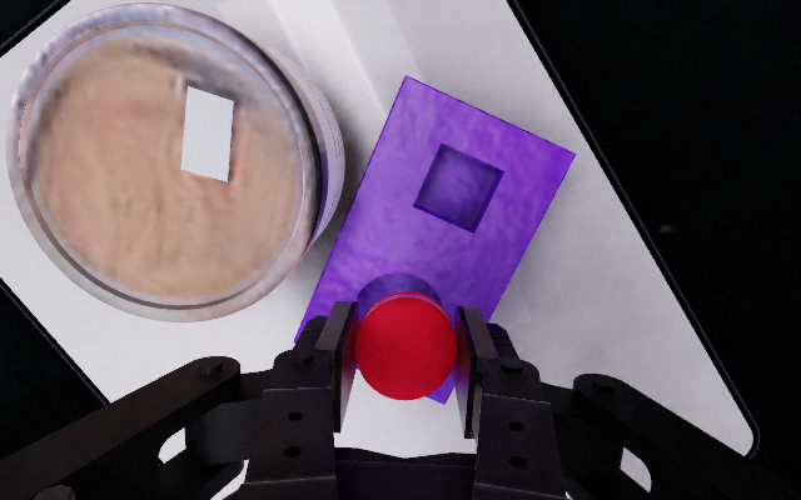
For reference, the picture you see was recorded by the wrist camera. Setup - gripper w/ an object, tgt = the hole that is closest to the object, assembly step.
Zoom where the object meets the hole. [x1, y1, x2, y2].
[330, 190, 540, 400]
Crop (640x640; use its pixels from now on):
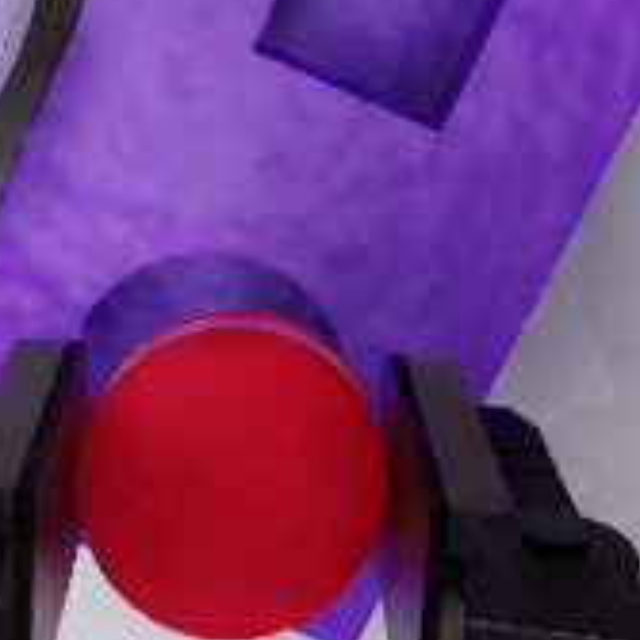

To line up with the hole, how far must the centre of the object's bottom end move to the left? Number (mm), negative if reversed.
+3.2

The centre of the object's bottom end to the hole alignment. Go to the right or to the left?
Left
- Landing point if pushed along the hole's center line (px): [234, 376]
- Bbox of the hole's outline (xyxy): [66, 252, 345, 517]
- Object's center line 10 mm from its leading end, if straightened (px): [228, 502]

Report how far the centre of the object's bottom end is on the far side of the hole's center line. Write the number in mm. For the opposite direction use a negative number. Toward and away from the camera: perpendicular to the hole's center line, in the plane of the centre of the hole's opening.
-1.7

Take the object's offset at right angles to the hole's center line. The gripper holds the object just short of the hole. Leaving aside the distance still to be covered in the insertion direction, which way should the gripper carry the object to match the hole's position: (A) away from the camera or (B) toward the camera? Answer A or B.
A
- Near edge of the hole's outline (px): [214, 251]

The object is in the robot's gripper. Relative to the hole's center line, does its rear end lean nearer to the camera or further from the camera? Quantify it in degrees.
14.0 degrees nearer

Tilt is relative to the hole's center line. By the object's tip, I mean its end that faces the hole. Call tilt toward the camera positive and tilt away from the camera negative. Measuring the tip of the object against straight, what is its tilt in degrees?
-14.0°
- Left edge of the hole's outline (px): [62, 378]
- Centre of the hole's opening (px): [205, 388]
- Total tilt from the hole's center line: 14.0 degrees
